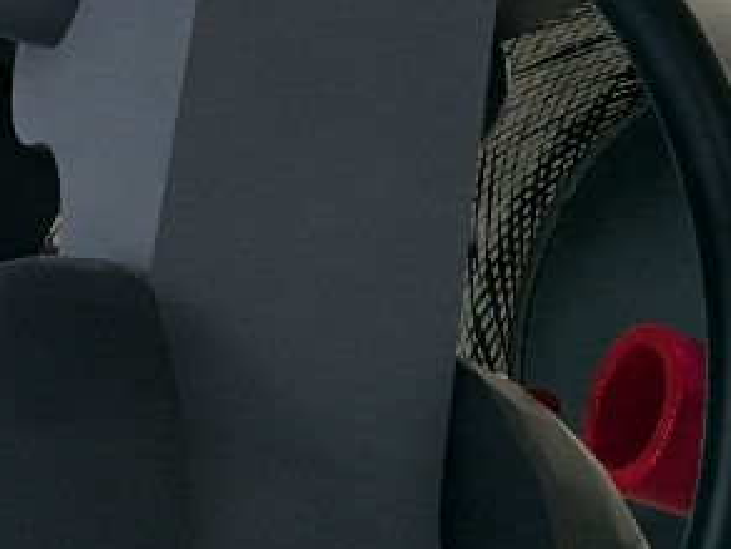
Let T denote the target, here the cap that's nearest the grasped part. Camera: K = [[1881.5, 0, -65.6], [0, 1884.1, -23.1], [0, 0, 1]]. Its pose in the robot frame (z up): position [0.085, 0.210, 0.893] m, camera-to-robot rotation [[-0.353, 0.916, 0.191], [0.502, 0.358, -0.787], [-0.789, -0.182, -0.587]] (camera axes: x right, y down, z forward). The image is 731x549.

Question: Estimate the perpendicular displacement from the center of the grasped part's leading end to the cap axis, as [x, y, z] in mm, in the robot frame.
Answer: [-4.6, 5.0, 3.1]

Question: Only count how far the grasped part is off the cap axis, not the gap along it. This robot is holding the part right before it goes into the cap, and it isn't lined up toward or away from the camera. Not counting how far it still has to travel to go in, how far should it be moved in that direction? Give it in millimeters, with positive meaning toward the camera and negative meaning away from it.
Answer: +6.9 mm

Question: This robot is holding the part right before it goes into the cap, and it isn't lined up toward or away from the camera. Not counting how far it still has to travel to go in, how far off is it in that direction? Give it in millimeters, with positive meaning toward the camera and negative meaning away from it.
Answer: -6.9 mm

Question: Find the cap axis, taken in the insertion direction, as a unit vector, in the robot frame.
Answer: [0.00, 0.53, -0.85]

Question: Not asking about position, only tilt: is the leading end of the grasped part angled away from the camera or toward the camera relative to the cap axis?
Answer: Away

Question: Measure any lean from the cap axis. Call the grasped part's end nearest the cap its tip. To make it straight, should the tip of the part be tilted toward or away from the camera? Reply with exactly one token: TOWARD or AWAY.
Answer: TOWARD

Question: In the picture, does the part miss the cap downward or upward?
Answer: It misses downward in the picture.
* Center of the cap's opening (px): [627, 405]
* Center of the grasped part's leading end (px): [554, 409]
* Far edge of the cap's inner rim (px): [597, 395]
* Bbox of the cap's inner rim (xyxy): [592, 343, 664, 469]
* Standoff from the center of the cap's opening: 3.5 mm
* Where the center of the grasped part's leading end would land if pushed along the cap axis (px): [586, 420]
